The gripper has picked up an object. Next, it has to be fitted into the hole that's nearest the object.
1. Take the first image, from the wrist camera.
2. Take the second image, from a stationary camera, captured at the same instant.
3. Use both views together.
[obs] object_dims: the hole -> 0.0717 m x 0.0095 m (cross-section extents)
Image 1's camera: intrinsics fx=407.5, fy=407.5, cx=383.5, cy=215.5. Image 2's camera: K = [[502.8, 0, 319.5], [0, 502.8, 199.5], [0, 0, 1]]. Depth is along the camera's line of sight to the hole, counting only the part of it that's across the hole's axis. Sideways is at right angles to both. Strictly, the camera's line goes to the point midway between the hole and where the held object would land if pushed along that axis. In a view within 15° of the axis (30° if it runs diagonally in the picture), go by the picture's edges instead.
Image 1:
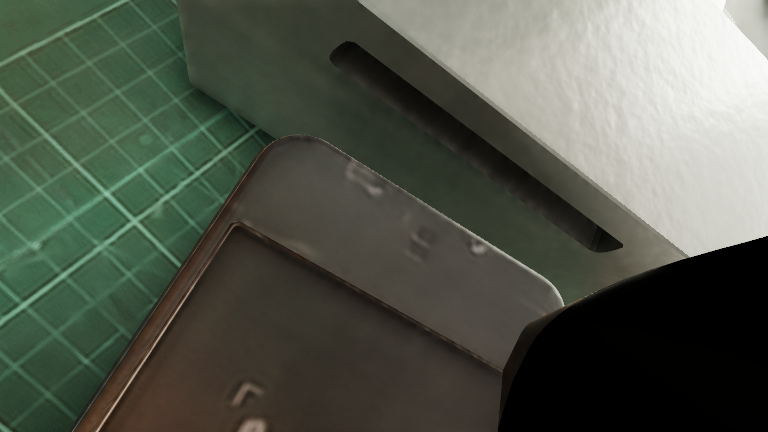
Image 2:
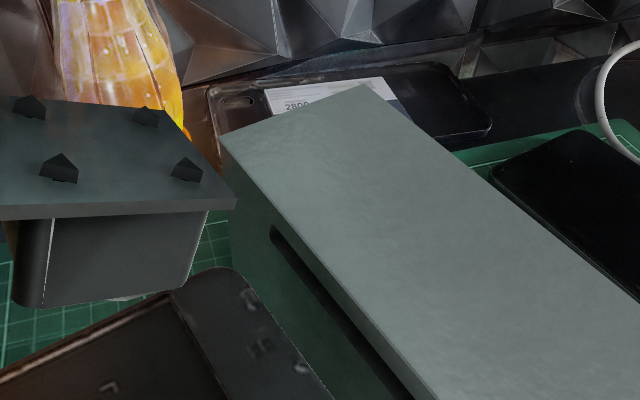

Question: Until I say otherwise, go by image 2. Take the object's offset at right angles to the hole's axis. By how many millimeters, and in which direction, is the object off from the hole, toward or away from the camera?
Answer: 6 mm away from the camera
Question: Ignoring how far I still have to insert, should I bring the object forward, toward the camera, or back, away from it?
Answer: I should bring it forward.
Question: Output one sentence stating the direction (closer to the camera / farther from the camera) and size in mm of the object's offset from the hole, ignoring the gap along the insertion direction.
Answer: The object is 6 mm farther from the camera.
